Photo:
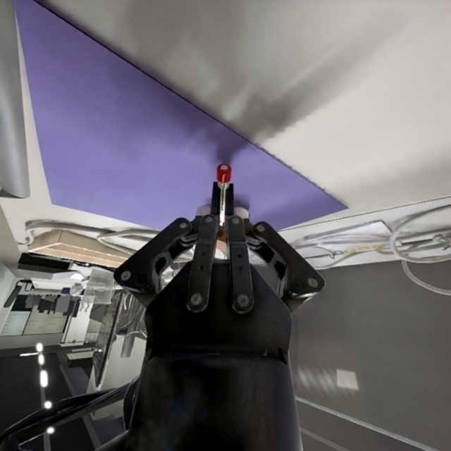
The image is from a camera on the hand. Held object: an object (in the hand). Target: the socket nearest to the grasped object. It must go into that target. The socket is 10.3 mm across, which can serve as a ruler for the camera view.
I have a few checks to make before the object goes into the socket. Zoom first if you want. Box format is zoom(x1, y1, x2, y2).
zoom(170, 180, 270, 280)
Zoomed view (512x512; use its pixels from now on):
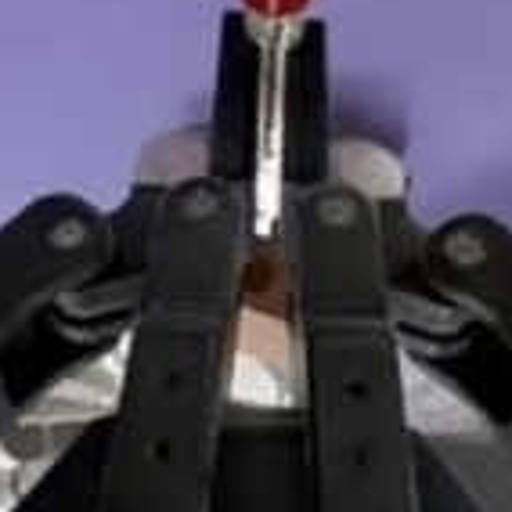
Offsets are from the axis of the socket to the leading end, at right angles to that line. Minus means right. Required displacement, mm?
-1.6 mm
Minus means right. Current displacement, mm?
1.6 mm
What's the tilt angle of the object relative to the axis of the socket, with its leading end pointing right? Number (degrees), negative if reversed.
9
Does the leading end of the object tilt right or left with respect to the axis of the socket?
Right
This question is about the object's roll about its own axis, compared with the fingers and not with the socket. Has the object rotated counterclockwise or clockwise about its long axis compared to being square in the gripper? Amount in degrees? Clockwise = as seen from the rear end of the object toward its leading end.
17° clockwise
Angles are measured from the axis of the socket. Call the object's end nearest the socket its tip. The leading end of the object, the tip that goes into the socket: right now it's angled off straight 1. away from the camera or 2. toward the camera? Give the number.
2
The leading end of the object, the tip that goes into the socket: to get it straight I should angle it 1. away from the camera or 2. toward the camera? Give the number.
1
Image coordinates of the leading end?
(263, 232)
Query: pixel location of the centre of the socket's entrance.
(256, 274)
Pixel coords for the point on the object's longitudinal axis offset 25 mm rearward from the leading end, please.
(267, 163)
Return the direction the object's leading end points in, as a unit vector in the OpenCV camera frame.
[-0.05, 0.55, 0.83]
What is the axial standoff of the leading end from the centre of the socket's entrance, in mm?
26.5
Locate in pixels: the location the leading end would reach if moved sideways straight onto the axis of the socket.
(270, 233)
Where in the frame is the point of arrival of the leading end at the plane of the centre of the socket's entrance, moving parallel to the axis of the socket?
(249, 273)
